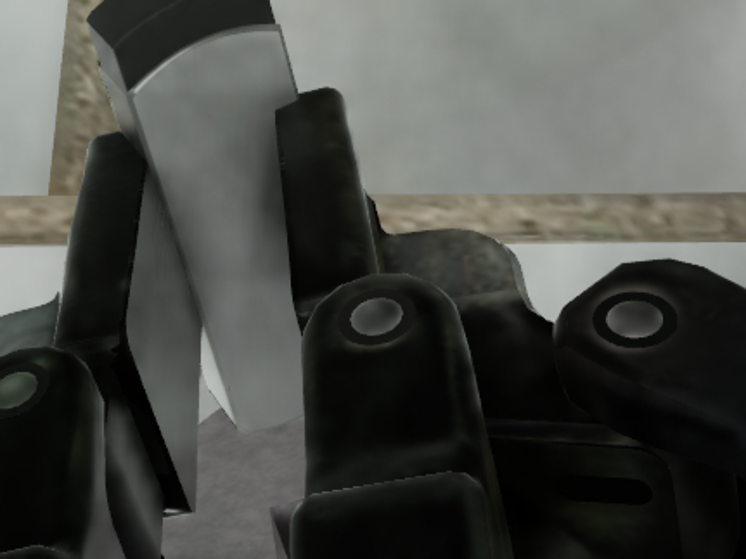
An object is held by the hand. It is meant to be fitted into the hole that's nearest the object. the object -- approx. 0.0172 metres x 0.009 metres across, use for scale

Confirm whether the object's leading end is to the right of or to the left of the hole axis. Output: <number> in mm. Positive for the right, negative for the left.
-1.6
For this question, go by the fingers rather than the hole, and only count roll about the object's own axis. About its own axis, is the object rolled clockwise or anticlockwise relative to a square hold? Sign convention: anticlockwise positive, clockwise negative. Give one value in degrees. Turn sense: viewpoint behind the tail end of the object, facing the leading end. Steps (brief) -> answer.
Across its leading end, its midline runs from [236, 422] to [348, 362]
Square in the fingers, that would run from [230, 403] to [356, 379]
So it's rolled about 24° anticlockwise
So: +24
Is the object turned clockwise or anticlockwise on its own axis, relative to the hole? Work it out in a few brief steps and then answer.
Across its leading end, its midline runs from [236, 422] to [348, 362]
Matched to the hole, that would run from [231, 407] to [356, 375]
So it's rolled about 20° anticlockwise
So: anticlockwise
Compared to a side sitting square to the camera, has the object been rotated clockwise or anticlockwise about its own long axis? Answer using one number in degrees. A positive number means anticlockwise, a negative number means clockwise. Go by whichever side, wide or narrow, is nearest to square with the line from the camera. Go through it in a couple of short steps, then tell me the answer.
Across its leading end, its midline runs from [236, 422] to [348, 362]
Square to the camera, that would run from [231, 411] to [355, 372]
So it's rolled about 15° anticlockwise
So: +15
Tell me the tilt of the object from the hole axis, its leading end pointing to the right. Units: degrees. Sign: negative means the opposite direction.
-1
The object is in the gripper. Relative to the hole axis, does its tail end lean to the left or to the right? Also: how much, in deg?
right, 1 degree
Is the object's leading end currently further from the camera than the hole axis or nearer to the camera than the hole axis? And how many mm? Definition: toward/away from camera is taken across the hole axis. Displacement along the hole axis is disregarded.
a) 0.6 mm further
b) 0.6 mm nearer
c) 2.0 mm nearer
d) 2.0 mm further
c
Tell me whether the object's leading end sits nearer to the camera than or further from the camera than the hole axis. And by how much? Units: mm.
nearer, 2.0 mm
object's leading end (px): [293, 391]
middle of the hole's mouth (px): [349, 522]
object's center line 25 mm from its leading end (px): [242, 224]
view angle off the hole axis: 42 degrees
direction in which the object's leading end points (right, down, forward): [0.24, 0.84, 0.50]
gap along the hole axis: 25.7 mm
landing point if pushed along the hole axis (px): [341, 537]
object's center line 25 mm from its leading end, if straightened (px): [239, 227]
